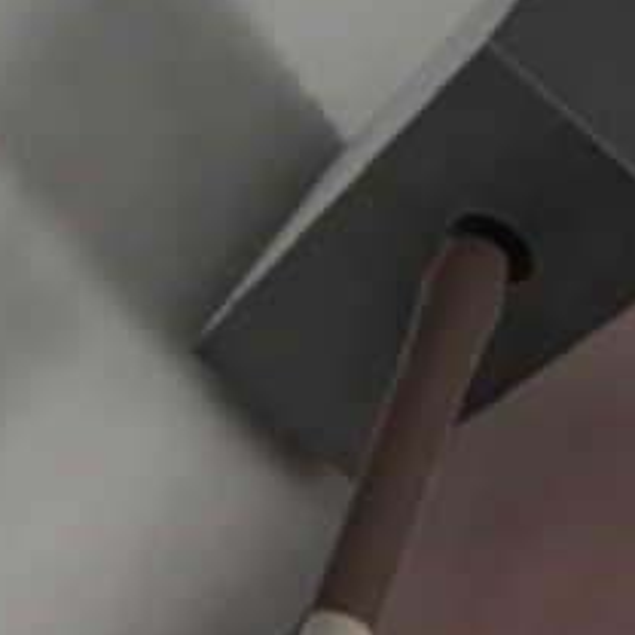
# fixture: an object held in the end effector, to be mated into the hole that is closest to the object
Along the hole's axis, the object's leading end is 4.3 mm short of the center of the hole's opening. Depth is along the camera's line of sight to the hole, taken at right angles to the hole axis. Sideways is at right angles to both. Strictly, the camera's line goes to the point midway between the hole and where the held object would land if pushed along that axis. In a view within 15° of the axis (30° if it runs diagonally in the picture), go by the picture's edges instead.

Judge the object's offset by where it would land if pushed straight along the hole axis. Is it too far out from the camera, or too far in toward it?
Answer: Too far in toward the camera, 3.1 mm.
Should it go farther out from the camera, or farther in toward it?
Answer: Farther out from the camera, 3.1 mm.
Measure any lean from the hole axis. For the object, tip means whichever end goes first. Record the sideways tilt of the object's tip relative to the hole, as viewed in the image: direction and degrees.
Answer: Left, 11°
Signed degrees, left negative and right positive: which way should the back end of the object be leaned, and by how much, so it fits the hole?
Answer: -11°
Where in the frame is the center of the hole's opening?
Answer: [492, 249]
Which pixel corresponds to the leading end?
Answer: [476, 257]
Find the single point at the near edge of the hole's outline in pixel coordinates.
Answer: [508, 224]
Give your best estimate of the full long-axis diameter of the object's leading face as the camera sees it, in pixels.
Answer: 70 px
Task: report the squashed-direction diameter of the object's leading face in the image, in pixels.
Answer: 43 px
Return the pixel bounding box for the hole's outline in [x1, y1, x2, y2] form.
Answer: [450, 212, 534, 284]
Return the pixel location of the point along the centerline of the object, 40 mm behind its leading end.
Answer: [358, 578]
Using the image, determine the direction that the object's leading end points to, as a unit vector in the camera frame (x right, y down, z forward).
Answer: [0.27, -0.80, 0.53]
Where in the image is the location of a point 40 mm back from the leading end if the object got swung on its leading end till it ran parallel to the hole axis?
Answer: [278, 546]
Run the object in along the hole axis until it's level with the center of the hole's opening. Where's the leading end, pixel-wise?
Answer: [495, 229]
